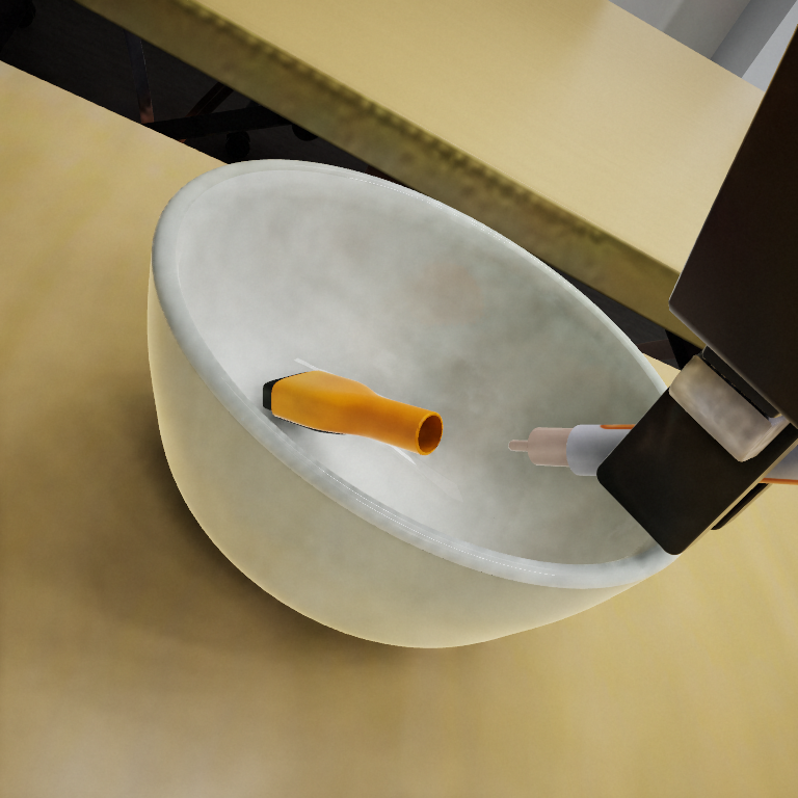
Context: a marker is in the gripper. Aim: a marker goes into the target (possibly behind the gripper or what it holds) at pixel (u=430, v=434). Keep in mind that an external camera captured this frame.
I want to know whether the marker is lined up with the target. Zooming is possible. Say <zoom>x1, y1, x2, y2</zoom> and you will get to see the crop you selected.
<zoom>340, 360, 600, 620</zoom>
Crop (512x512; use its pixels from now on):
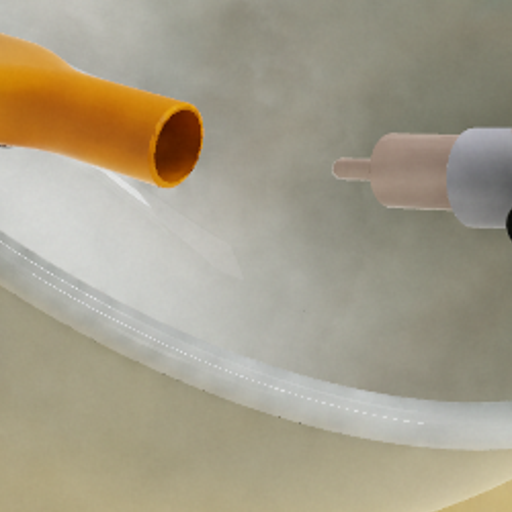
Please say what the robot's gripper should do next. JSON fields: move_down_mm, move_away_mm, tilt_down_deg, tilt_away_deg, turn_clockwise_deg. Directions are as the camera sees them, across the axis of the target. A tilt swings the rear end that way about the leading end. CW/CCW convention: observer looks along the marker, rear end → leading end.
{"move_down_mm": 2.7, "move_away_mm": -1.2, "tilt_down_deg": 12, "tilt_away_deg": 6, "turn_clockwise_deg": 0}
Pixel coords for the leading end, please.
[334, 168]
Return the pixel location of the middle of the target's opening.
[178, 146]
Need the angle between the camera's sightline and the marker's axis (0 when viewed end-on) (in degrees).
54 degrees
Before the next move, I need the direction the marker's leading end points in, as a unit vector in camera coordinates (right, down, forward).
[-0.74, 0.01, 0.67]
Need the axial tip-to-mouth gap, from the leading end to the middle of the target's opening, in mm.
20.1 mm
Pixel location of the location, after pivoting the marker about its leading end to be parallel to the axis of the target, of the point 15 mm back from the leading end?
[453, 203]
